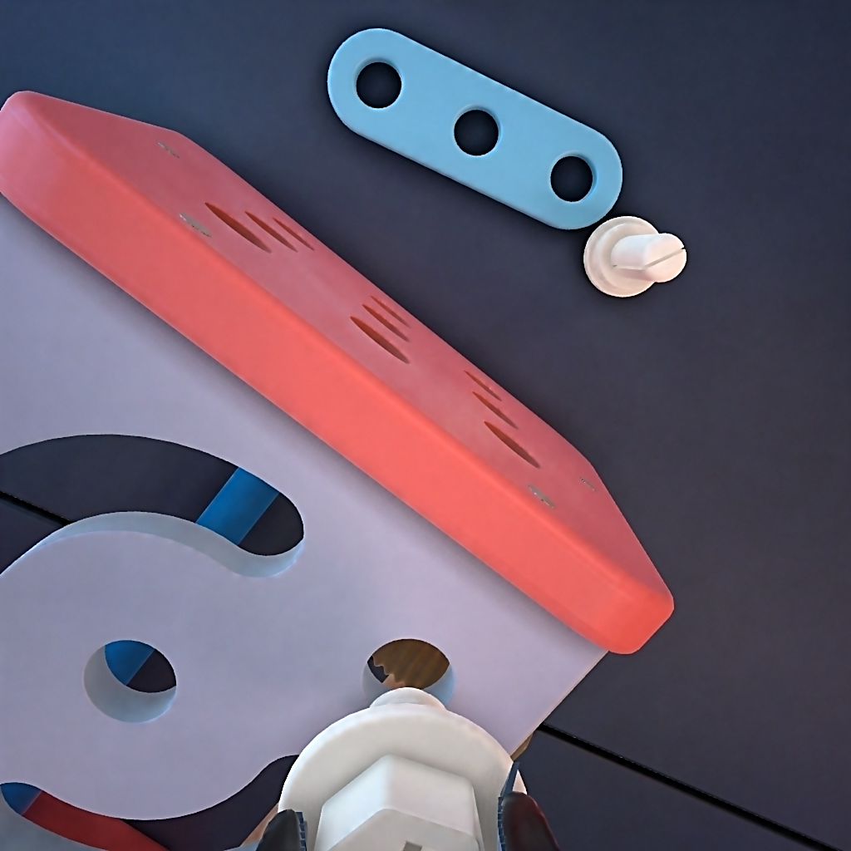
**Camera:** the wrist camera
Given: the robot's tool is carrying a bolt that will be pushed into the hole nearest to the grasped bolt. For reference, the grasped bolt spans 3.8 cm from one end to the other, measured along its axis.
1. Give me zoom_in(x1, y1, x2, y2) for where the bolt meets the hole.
zoom_in(220, 490, 560, 830)
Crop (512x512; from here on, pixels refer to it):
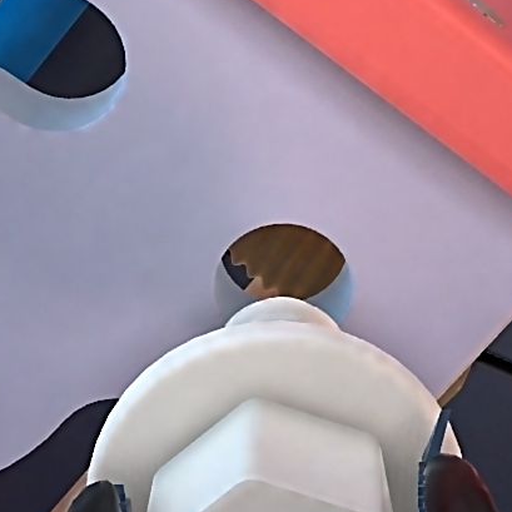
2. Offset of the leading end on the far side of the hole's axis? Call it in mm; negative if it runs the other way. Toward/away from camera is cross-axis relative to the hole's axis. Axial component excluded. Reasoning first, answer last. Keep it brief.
Leading end at (278, 347), hole at (283, 286)
Gap along the axis ≈ 5.5 mm
Pushed straight in, it lands at (279, 318)
Its miss has a component of 32.2 px away from the camera
Scale that way ≈ 7.98 px/mm
Offset = 32.2 / 7.98 = 4.0 mm
Final answer: 4.0
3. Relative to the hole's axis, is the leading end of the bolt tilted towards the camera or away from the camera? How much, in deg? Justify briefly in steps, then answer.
Leading end at (278, 347)
20 mm back along its center line: (274, 462)
If it were straight, that would be at (274, 476)
The difference has a component of 13.5 px towards the camera
At about 9.47 px/mm, that's 13.5 / 9.47 = 1.4 mm
Its tail end leans asin(1.4 / 20) = 4° that way, so its leading end points away from the camera
Final answer: Away, 4 degrees
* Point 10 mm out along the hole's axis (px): (281, 338)
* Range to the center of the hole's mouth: 13.8 cm
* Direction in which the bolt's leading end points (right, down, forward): [-0.01, -0.15, 0.99]
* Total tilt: 4 degrees
